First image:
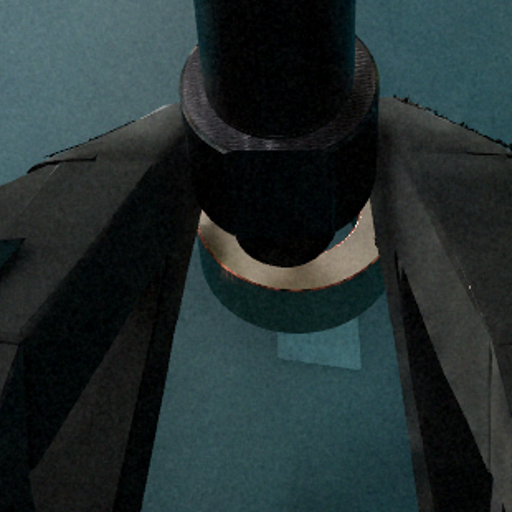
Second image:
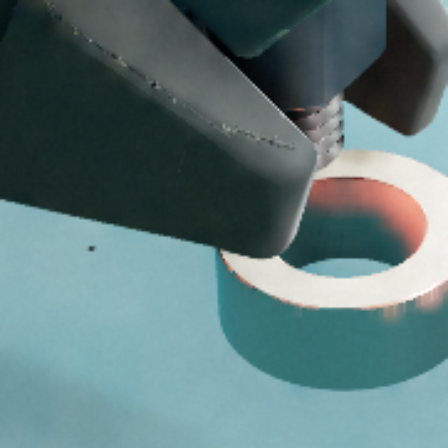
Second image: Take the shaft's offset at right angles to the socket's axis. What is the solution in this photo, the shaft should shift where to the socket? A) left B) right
B
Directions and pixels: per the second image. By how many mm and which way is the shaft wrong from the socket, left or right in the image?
5.4 mm left
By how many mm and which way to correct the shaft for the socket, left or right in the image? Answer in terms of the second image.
5.4 mm right
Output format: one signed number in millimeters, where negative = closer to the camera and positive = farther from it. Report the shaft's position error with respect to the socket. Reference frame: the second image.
5.3
